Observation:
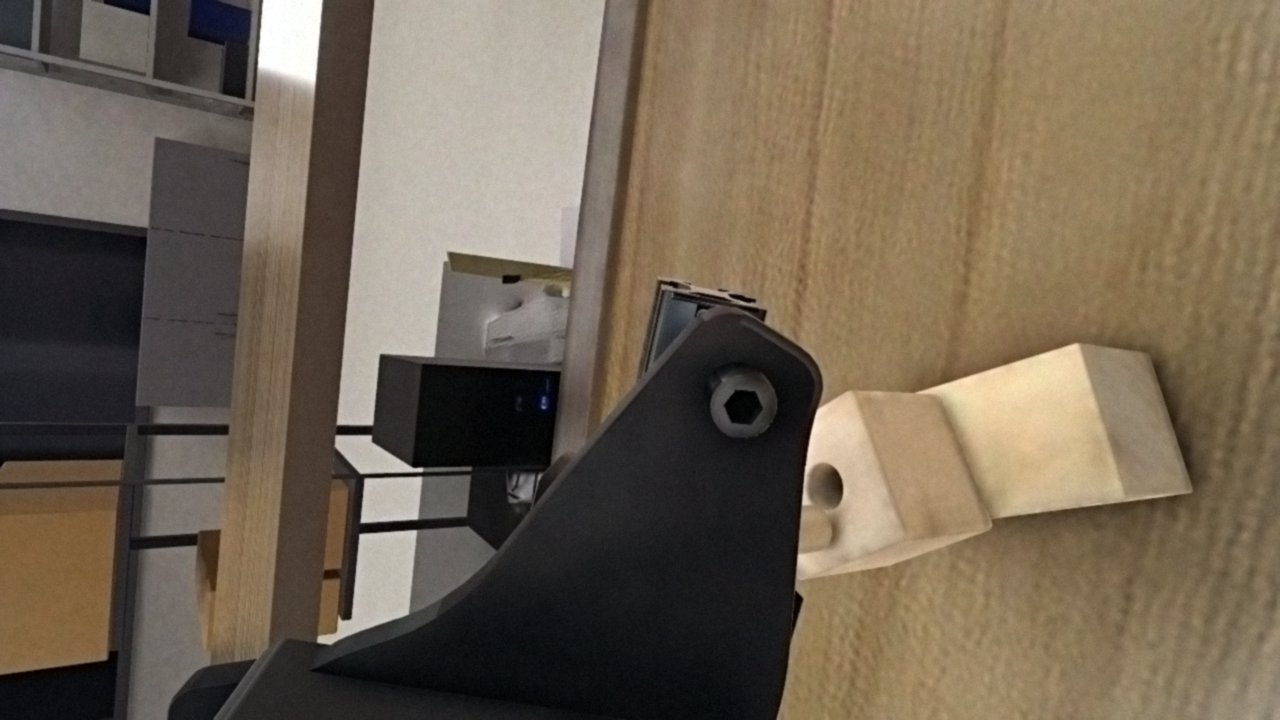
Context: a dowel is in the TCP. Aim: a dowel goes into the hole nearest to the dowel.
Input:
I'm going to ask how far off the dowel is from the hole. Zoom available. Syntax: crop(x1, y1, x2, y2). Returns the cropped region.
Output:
crop(740, 410, 930, 600)
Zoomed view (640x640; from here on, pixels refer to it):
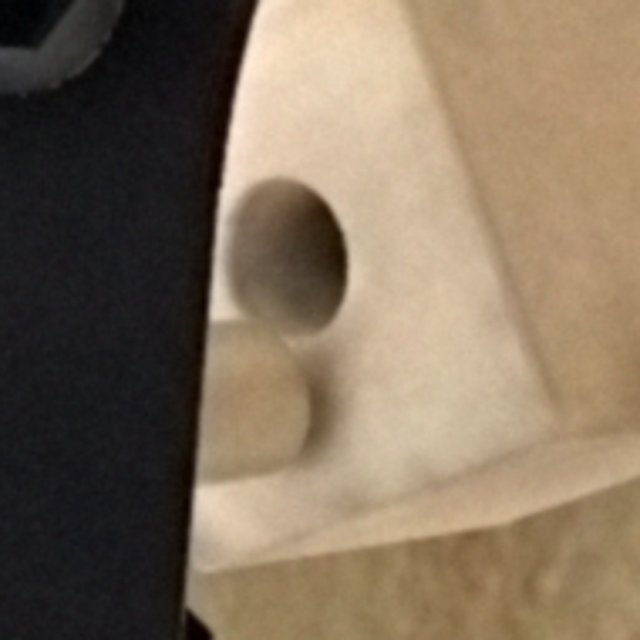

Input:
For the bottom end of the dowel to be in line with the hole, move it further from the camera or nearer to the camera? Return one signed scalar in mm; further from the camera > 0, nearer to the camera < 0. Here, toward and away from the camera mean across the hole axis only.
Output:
-2

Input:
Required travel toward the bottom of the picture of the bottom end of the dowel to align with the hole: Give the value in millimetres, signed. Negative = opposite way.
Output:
-8

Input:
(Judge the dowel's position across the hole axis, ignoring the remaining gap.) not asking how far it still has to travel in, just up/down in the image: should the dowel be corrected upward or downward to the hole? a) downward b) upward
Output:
b

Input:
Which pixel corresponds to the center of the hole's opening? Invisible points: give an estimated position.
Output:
[280, 259]

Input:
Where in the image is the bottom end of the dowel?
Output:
[253, 396]

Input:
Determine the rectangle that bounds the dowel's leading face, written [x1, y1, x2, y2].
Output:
[195, 317, 314, 477]

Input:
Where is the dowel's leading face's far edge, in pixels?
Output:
[196, 399]

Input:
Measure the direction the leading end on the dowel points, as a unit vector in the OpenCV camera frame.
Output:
[0.83, 0.04, 0.56]

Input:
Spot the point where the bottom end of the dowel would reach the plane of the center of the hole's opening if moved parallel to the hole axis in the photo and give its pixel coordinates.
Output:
[272, 395]

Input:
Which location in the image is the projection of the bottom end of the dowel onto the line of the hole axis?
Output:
[262, 260]
